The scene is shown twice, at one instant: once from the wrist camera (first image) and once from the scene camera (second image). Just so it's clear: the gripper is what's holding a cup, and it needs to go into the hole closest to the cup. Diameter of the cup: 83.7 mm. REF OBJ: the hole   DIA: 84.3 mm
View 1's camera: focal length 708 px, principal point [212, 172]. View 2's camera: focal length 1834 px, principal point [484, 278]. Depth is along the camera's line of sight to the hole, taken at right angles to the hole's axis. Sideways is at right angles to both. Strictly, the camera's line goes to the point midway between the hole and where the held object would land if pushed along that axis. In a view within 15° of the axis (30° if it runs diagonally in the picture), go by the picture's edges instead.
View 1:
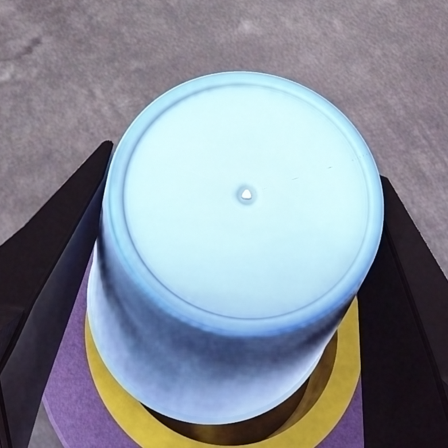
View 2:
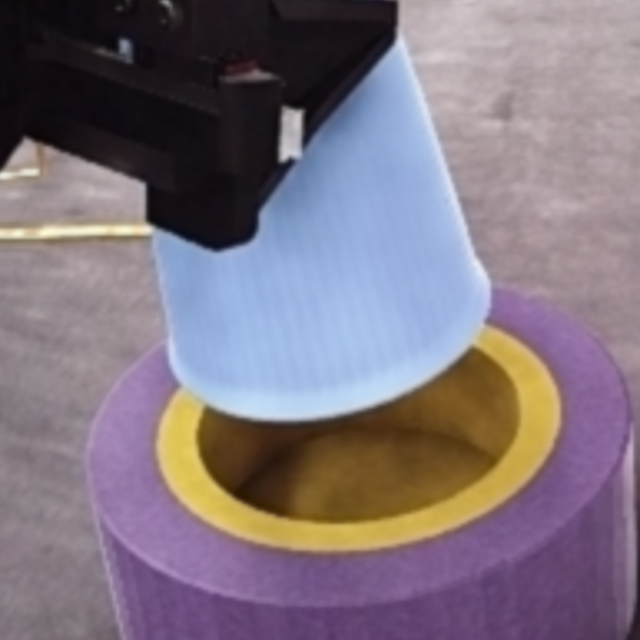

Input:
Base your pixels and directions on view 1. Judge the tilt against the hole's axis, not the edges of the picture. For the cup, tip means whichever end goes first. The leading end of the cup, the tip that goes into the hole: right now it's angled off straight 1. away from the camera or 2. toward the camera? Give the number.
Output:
1

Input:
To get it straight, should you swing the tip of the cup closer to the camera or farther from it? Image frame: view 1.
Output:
closer

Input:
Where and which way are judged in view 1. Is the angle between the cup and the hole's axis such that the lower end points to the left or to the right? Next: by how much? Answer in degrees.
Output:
Right, 1.1°

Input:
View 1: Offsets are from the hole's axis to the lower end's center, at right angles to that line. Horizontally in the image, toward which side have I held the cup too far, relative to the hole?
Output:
The left.

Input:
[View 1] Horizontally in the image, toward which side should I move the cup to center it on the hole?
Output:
The right.

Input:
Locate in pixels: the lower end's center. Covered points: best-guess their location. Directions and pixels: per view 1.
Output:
[211, 294]

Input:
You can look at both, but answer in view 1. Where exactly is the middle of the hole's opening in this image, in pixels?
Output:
[227, 324]

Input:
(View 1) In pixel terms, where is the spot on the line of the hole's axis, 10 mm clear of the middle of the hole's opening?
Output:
[231, 318]

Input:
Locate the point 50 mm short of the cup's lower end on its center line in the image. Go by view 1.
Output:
[223, 260]

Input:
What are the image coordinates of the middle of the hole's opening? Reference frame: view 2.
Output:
[359, 417]

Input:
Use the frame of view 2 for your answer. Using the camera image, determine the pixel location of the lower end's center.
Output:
[329, 319]

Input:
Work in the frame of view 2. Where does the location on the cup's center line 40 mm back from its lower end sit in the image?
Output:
[296, 187]

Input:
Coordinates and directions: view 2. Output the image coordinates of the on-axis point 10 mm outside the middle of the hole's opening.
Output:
[355, 386]

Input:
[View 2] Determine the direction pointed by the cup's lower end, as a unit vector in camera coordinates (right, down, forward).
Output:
[0.16, 0.82, 0.55]

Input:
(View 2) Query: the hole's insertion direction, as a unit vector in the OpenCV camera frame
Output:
[0.06, 0.84, 0.54]

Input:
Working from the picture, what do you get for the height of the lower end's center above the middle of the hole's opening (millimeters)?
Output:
25 mm

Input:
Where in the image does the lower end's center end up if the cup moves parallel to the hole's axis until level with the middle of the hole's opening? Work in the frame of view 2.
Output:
[340, 398]

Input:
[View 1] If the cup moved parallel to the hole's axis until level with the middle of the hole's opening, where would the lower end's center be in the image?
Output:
[202, 311]

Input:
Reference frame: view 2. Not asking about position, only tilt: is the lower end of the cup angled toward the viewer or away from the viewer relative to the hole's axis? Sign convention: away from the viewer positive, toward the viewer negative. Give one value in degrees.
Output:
0.9

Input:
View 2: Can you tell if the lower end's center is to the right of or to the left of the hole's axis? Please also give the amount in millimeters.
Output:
Left, 4 mm
